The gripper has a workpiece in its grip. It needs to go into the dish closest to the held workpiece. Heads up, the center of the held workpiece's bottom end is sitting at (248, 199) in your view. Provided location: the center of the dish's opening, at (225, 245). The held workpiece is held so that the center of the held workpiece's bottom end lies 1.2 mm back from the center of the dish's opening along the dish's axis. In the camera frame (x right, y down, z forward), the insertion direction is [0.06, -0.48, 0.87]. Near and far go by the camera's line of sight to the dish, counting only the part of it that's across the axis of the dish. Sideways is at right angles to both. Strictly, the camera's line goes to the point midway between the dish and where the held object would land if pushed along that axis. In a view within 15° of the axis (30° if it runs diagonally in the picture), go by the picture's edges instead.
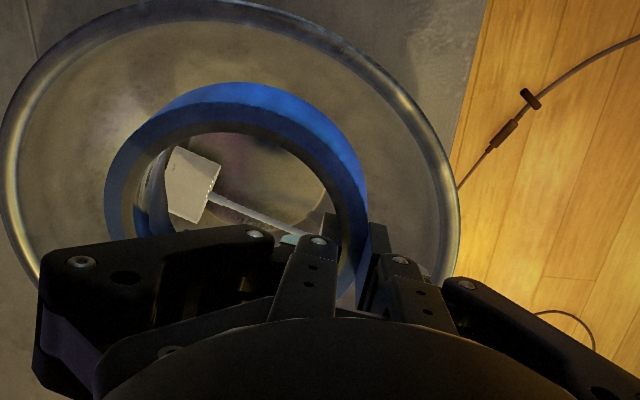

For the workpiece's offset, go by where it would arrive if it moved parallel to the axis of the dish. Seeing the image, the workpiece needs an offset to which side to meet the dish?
The left

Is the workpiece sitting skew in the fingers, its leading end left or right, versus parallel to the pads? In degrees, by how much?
Left, 4°

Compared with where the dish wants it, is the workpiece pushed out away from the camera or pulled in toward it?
Pulled in

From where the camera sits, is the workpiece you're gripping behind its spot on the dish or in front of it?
In front
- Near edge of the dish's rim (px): (308, 41)
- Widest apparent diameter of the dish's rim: 447 px
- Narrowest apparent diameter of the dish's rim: 361 px
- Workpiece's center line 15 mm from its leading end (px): (240, 218)
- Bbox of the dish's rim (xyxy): [7, 18, 444, 392]
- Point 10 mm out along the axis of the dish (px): (220, 259)
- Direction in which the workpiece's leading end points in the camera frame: [0.06, -0.48, 0.87]
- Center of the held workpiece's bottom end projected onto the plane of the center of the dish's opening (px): (249, 198)
